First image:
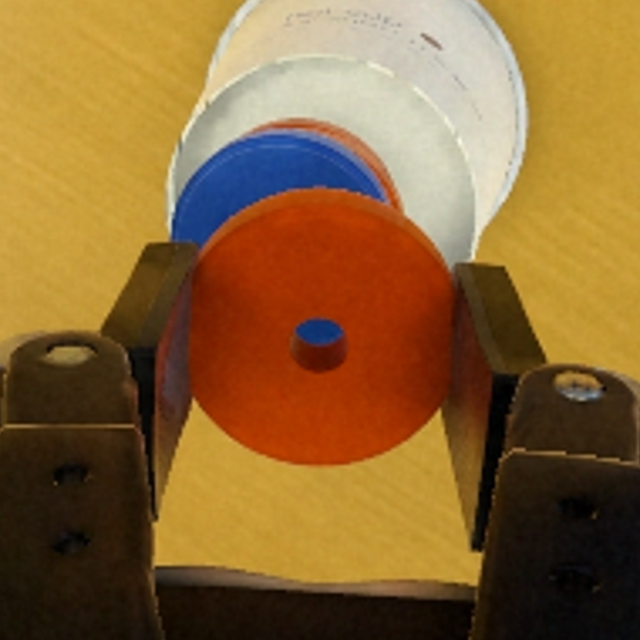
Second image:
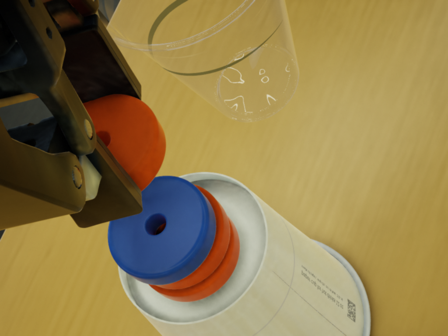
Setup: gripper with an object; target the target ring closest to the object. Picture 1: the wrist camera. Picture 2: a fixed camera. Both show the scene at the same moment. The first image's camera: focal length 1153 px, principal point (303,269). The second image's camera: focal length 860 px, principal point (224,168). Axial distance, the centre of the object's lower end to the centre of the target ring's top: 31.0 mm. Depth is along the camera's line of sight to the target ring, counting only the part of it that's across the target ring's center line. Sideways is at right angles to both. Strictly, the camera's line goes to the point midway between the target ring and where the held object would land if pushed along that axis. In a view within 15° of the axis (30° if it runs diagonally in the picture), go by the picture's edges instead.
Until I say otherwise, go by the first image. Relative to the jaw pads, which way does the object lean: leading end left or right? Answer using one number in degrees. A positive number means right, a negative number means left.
0
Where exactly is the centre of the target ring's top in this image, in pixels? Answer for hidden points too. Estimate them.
(279,250)
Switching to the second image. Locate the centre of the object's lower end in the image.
(111,158)
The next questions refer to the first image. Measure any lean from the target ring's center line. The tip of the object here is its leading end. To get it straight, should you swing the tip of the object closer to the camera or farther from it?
farther
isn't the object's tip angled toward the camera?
yes
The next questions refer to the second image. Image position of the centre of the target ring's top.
(155,224)
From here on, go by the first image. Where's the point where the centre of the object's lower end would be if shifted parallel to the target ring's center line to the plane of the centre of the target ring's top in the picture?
(341,254)
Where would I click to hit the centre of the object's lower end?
(320,315)
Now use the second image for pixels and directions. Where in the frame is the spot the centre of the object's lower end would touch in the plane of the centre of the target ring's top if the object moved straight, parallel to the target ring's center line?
(152,197)
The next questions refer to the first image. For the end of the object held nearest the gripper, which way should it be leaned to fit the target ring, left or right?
left
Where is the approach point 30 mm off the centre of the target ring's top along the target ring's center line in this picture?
(248,308)
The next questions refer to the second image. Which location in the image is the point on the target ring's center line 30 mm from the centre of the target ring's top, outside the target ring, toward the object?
(115,187)
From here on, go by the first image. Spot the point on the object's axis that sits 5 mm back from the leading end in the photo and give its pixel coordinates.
(319,330)
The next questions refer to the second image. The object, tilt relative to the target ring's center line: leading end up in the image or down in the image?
Down
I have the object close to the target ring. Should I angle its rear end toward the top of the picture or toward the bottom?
Bottom
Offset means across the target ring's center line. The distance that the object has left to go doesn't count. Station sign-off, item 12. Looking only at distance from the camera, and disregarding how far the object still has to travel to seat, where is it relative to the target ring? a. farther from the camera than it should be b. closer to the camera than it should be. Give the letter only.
a
